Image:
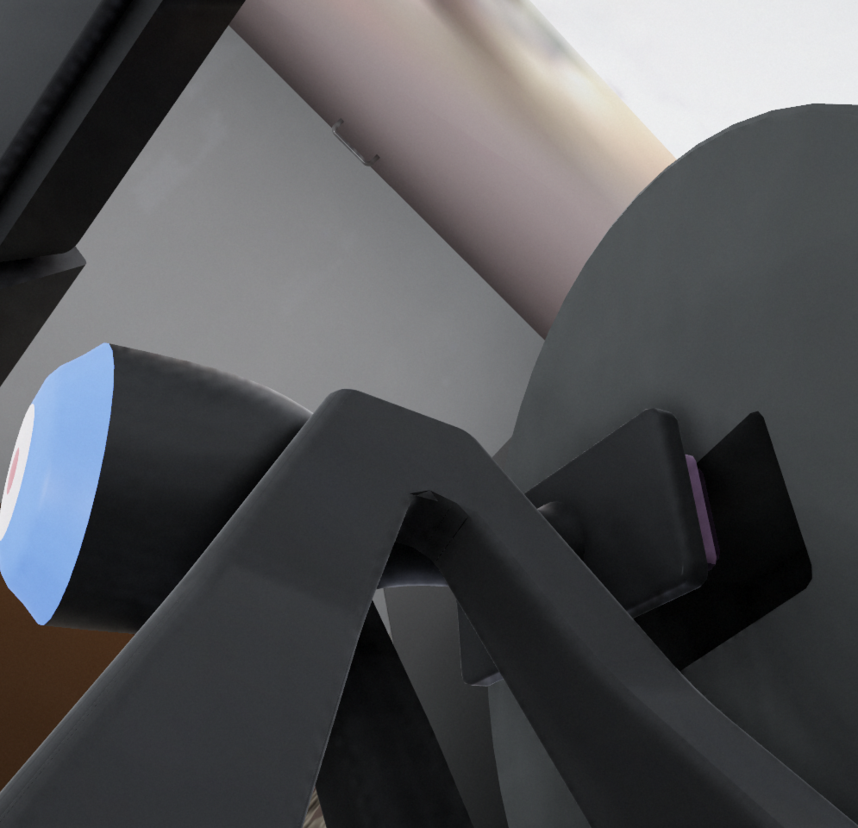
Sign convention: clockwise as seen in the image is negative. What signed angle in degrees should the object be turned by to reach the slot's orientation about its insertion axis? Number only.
5

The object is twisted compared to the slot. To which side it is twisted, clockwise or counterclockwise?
Clockwise

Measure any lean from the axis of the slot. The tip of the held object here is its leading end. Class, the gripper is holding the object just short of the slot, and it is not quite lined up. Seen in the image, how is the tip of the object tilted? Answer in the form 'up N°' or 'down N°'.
down 3°

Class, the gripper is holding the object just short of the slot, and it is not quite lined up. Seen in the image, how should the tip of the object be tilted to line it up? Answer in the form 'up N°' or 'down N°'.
up 3°

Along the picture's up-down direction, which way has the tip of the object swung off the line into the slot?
Downward

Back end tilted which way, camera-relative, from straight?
Toward the camera.

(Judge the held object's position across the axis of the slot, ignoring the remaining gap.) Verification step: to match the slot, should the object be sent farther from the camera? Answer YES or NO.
NO

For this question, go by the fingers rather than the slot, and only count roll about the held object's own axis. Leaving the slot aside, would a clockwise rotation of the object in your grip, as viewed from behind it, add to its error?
Yes

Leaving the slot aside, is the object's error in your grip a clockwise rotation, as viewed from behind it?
Yes
